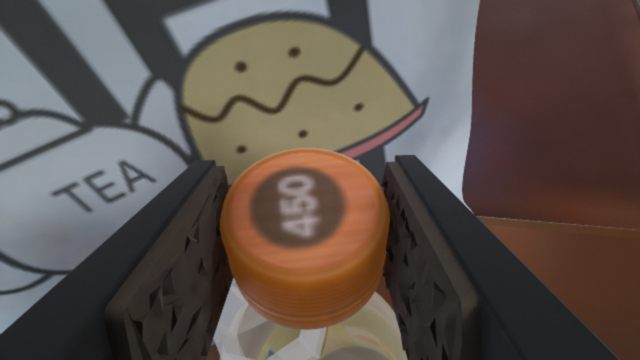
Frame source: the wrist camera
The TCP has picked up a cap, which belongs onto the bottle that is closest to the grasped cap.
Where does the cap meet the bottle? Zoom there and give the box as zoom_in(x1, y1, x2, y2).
zoom_in(130, 0, 490, 360)
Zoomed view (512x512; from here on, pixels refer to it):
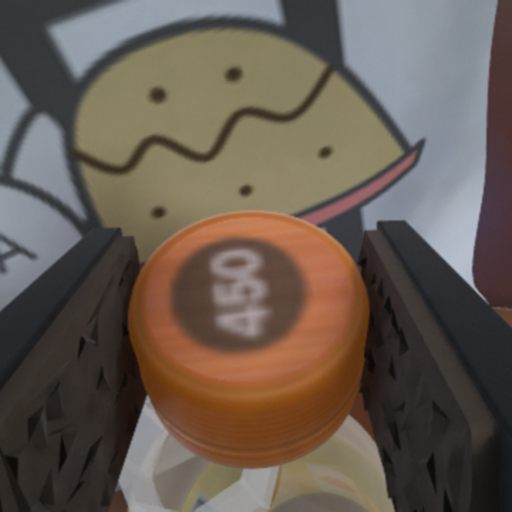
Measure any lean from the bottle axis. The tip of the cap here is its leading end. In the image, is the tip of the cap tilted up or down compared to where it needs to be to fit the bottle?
down
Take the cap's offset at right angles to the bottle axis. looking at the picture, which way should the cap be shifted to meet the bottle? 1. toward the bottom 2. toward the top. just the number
1
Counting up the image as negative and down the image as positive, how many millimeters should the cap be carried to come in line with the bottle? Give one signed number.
+6 mm
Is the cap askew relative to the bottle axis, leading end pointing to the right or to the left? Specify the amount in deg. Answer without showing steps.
left, 11°
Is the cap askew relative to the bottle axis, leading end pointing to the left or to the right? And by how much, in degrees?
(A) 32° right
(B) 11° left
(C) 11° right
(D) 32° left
B
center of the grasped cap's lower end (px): (253, 364)
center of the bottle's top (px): (185, 437)
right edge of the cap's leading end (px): (359, 364)
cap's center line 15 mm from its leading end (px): (249, 307)
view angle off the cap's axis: 29°
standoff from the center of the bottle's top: 11 mm
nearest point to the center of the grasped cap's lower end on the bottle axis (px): (162, 413)
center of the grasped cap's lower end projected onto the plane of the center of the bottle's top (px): (269, 392)
